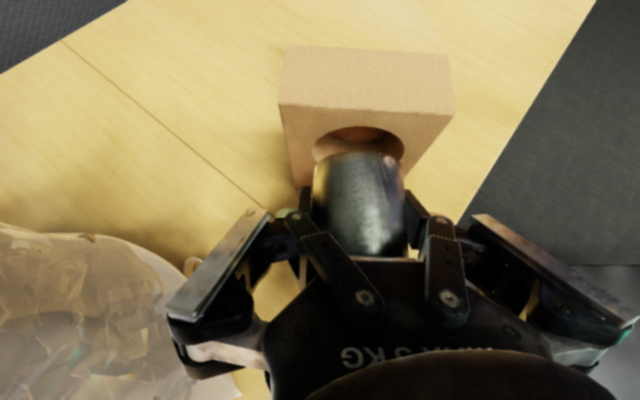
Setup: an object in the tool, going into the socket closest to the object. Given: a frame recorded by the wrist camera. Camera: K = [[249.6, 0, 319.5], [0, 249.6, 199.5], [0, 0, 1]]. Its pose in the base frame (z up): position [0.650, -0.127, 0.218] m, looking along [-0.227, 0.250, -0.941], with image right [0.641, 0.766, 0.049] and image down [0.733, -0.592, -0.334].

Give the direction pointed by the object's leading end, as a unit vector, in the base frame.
[-0.74, 0.67, 0.10]
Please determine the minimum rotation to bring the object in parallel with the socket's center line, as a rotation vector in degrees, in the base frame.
[-4, -4, -1]
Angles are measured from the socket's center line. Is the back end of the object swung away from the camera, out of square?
Yes
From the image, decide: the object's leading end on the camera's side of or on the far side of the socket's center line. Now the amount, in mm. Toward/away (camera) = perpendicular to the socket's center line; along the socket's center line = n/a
3.1 mm to the far side
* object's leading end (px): [357, 167]
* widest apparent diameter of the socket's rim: 92 px
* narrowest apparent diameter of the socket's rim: 48 px
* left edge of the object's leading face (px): [315, 168]
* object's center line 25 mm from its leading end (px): [357, 204]
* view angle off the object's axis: 69°
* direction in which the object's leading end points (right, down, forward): [0.05, -0.97, 0.24]
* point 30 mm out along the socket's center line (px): [356, 197]
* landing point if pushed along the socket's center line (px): [357, 156]
